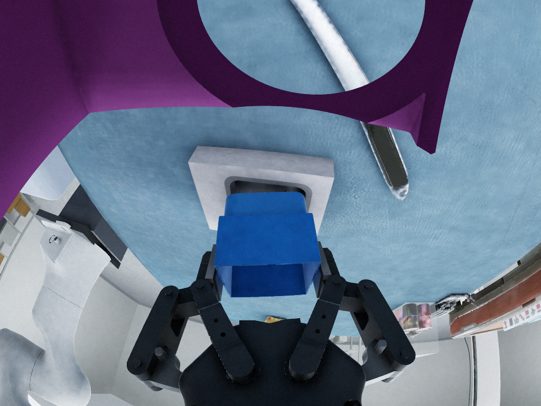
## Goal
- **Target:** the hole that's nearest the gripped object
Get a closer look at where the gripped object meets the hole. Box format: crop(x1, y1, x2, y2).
crop(180, 150, 360, 330)
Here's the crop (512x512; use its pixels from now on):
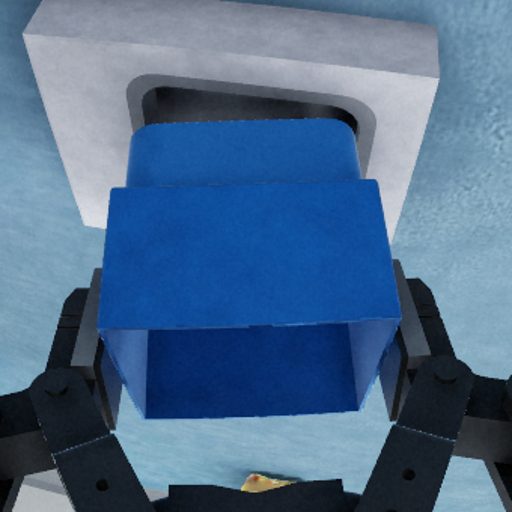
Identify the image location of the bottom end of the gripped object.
[243, 189]
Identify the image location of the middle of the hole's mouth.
[248, 167]
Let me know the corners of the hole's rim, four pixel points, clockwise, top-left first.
[137, 83], [363, 109], [339, 235], [160, 211]
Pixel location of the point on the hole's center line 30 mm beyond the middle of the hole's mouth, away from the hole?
[230, 252]
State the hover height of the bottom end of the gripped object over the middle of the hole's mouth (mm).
10.5
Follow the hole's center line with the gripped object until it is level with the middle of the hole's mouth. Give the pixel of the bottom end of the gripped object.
[249, 161]
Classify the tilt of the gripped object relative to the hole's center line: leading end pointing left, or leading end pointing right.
left
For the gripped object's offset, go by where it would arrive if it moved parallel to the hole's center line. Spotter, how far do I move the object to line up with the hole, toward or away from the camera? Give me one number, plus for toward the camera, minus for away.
-2.8 mm
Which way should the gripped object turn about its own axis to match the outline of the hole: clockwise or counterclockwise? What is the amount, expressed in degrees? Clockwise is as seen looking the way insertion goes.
0.4° clockwise
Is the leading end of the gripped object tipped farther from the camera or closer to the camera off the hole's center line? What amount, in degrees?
1.9° farther
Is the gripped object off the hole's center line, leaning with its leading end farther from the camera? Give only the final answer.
yes
